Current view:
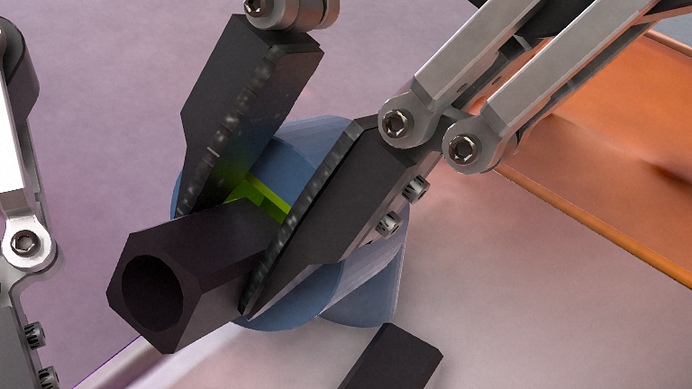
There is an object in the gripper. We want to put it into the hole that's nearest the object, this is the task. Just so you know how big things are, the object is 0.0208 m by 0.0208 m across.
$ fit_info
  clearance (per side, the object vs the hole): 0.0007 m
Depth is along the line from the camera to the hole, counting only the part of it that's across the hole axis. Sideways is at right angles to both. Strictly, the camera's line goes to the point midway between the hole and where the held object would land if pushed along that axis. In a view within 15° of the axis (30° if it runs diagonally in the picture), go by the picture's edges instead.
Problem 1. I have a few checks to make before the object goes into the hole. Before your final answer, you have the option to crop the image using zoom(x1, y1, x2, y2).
zoom(80, 50, 380, 350)
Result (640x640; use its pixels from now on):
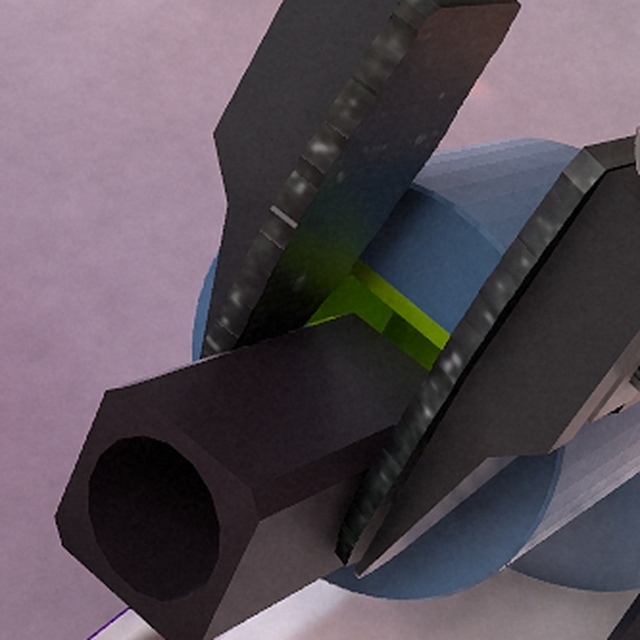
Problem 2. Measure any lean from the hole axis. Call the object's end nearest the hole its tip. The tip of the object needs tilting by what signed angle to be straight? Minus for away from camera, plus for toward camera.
-2°
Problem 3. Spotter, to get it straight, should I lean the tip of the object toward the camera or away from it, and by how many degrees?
Away from the camera, 2°
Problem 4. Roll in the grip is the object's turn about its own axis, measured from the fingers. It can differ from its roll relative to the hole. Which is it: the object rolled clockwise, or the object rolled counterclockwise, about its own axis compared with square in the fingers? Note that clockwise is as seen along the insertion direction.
Counterclockwise
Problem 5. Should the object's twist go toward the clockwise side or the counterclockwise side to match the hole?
clockwise
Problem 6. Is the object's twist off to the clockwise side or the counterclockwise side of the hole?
counterclockwise
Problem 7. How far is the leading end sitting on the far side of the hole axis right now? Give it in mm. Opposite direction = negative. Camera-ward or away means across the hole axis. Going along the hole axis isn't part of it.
-1.5
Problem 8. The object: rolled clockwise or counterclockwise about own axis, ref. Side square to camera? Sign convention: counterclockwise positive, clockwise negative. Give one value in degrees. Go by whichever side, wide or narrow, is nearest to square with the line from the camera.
33
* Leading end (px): (379, 418)
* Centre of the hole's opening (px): (365, 392)
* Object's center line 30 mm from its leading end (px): (212, 492)
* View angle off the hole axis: 36°
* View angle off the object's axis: 38°
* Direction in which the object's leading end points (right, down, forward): [0.46, -0.19, 0.87]
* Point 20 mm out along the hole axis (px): (263, 435)
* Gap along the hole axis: 1.5 mm
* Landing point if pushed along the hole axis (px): (386, 415)
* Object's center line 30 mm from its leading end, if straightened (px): (219, 492)
